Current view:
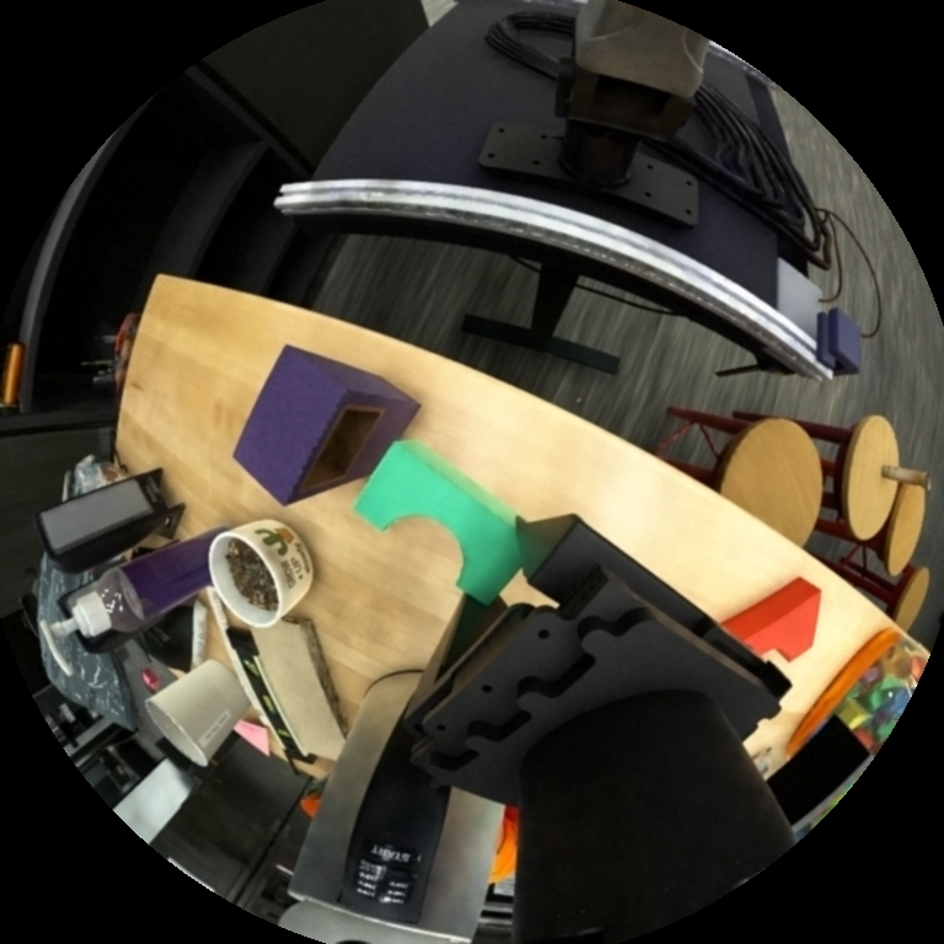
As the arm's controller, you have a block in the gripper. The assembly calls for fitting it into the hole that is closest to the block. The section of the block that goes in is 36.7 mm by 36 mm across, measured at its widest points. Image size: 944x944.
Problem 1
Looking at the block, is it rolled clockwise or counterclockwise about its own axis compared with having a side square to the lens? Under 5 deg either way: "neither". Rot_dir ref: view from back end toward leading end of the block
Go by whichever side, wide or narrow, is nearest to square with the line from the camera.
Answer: counterclockwise
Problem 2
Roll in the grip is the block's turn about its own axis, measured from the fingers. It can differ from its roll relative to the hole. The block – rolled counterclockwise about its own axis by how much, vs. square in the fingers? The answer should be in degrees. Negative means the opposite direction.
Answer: -1.1
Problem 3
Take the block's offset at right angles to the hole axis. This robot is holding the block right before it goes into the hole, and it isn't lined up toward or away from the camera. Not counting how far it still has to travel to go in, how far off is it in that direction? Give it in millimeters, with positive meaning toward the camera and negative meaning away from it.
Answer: -3.3 mm
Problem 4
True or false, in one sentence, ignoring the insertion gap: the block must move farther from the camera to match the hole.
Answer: False, it must not move farther from the camera.
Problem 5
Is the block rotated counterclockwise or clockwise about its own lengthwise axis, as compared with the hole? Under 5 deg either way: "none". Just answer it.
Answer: none
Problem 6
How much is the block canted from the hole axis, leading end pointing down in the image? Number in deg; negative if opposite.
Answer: -0.2
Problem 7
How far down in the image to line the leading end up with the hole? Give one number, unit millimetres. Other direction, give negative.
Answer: 3.4
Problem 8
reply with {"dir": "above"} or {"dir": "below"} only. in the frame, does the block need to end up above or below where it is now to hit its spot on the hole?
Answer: {"dir": "below"}
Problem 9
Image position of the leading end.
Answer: [386, 471]
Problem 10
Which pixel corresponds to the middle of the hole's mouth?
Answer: [344, 447]
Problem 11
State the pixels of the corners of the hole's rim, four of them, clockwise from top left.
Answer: [346, 409], [382, 412], [343, 475], [302, 488]
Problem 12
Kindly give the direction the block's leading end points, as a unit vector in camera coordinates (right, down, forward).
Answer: [-0.81, -0.59, 0.02]
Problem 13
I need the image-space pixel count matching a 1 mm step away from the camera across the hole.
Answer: 0.7
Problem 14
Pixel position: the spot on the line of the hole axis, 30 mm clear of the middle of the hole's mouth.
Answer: [392, 484]
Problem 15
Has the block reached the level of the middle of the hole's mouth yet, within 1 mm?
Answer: no
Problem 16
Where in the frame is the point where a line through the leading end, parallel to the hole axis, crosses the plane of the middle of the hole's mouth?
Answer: [350, 443]
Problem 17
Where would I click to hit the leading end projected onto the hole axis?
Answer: [380, 475]
